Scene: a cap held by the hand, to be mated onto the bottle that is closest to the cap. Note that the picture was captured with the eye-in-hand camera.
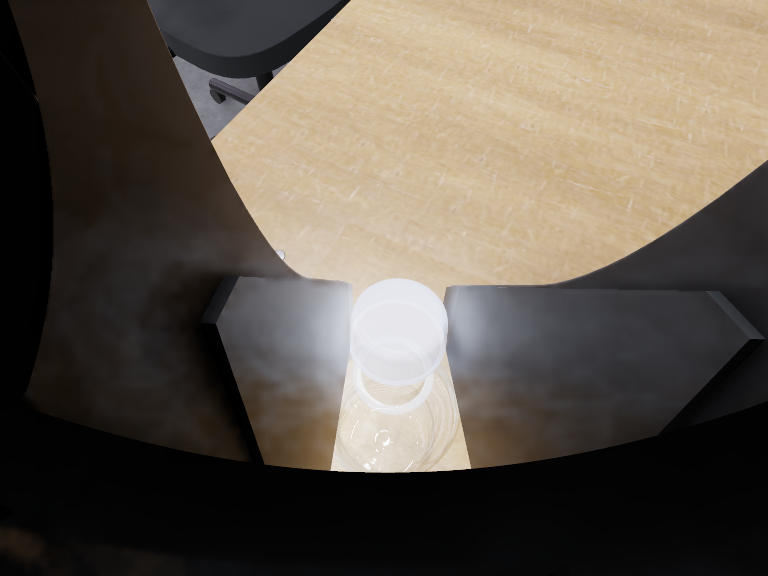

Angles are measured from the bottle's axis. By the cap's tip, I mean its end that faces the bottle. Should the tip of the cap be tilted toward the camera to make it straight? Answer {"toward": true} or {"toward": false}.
{"toward": false}
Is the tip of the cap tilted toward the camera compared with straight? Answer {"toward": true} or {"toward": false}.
{"toward": true}
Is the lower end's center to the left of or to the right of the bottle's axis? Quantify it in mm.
Left, 0.4 mm
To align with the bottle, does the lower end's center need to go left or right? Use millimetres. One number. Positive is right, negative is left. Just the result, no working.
0.4
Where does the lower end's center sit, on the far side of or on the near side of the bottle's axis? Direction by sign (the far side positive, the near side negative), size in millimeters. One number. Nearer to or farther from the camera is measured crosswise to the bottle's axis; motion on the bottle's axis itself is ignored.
-0.5
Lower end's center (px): (396, 339)
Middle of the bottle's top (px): (393, 372)
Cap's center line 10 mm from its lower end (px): (399, 322)
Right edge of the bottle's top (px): (434, 378)
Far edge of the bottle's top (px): (398, 334)
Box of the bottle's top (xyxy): [352, 334, 434, 414]
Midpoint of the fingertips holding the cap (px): (394, 297)
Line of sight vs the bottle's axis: 17°
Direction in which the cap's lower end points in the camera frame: [-0.04, 0.56, 0.83]
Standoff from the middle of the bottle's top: 34.0 mm
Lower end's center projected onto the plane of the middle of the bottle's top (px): (392, 373)
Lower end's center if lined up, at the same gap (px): (398, 338)
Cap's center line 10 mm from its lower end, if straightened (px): (398, 326)
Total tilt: 6°
